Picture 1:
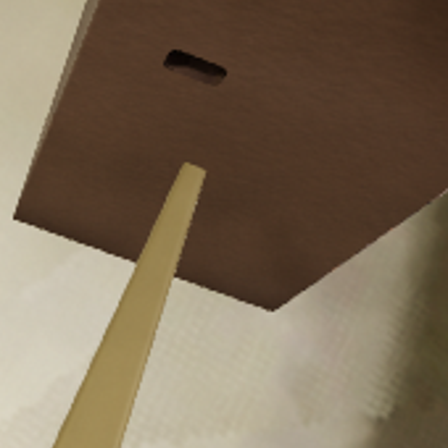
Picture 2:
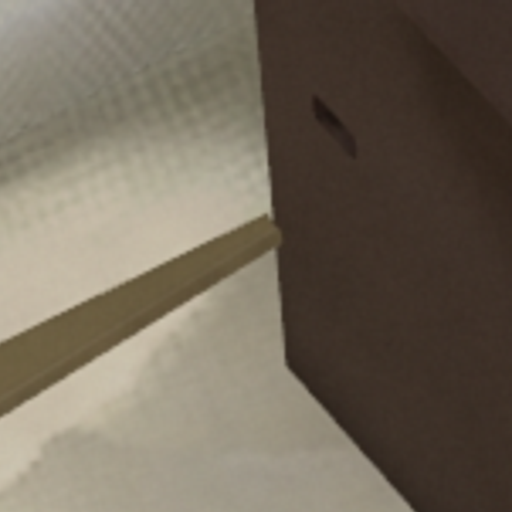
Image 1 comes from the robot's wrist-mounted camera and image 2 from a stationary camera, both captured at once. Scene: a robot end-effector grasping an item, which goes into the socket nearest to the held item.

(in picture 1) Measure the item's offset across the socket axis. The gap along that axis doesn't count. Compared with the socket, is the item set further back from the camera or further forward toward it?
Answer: Further back
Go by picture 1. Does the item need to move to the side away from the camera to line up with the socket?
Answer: No
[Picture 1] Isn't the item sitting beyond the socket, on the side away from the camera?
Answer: Yes
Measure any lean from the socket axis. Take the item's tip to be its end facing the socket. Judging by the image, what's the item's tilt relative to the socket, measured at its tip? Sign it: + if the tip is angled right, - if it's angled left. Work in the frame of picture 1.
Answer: 4°
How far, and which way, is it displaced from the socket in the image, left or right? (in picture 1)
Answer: 3 mm right
